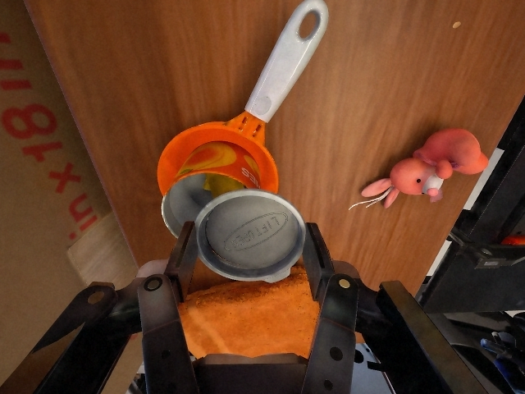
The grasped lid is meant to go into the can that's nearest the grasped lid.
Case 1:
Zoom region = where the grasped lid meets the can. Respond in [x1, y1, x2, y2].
[110, 60, 360, 310]
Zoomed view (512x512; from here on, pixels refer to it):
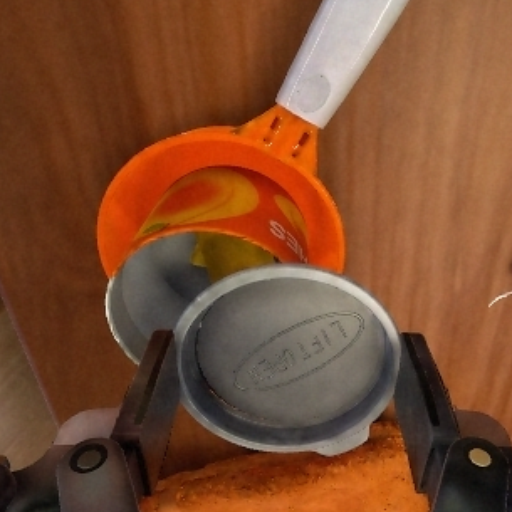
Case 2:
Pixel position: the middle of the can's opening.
(210, 319)
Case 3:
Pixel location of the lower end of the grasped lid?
(287, 350)
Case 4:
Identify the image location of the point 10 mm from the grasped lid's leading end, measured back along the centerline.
(287, 372)
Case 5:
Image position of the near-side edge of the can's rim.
(217, 231)
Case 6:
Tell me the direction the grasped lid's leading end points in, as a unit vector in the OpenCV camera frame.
[-0.04, -0.47, 0.88]
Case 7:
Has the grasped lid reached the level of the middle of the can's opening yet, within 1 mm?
No
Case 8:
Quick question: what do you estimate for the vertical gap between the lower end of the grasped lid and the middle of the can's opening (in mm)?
11.5
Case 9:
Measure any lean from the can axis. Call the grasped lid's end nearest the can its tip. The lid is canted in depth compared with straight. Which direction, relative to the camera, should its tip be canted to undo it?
Toward the camera
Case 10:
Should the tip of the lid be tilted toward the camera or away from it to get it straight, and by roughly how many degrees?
Toward the camera, 3.7°
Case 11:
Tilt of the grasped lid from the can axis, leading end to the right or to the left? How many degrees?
0.3 deg right
